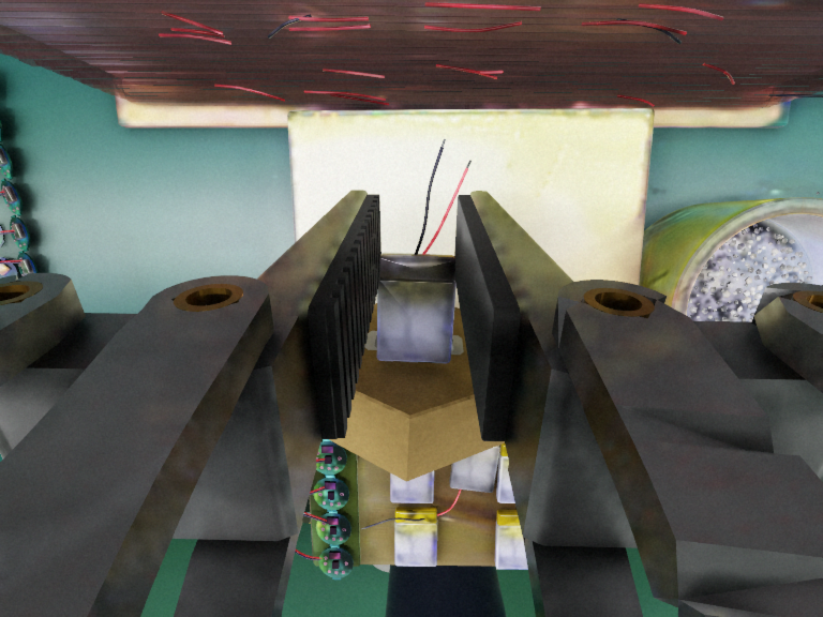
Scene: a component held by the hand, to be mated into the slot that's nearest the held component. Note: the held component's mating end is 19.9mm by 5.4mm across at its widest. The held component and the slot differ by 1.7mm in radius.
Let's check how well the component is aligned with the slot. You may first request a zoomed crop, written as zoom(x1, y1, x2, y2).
zoom(190, 90, 580, 480)
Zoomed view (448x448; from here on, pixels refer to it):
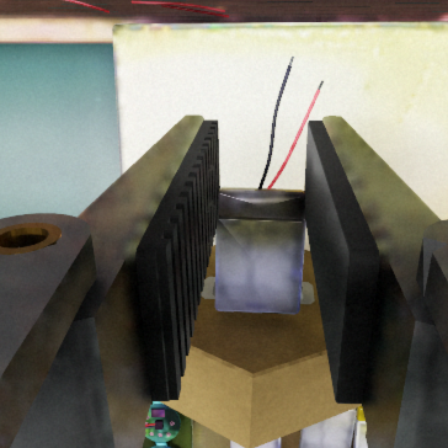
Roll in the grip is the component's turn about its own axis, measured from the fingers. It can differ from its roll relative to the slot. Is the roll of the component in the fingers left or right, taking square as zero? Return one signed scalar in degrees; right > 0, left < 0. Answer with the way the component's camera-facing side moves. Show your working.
Across its leading end, its midline runs from [215, 307] to [299, 311]
Square in the fingers, that would run from [215, 307] to [299, 311]
So it's rolled about 0°
Answer: 0
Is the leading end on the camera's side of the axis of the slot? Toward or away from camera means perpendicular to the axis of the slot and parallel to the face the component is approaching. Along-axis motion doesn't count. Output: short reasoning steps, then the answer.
Leading end at [257, 309], slot at [258, 290]
Gap along the axis ≈ 1.7 mm
Pushed straight in, it lands at [257, 315]
Its miss has a component of 25.4 px towards the camera
Scale that way ≈ 2.22 px/mm
Offset = 25.4 / 2.22 = 11.4 mm
Answer: yes
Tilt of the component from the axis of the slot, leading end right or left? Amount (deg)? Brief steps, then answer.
Leading end at [257, 309]
50 mm back along its center line: [266, 89]
If it were straight, that would be at [268, 93]
The difference has a component of 2.3 px left
At about 5.02 px/mm, that's 2.3 / 5.02 = 0.5 mm
Its tail end leans asin(0.5 / 50) = 1° that way, so its leading end points right
Answer: 1 degree right
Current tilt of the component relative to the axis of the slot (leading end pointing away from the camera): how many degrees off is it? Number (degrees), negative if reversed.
-9
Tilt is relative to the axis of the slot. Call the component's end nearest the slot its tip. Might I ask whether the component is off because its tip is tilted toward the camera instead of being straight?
Yes
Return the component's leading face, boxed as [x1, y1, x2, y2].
[214, 302, 299, 316]
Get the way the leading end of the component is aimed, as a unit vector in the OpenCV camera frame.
[-0.04, 0.94, 0.33]
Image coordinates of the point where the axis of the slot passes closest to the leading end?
[258, 284]
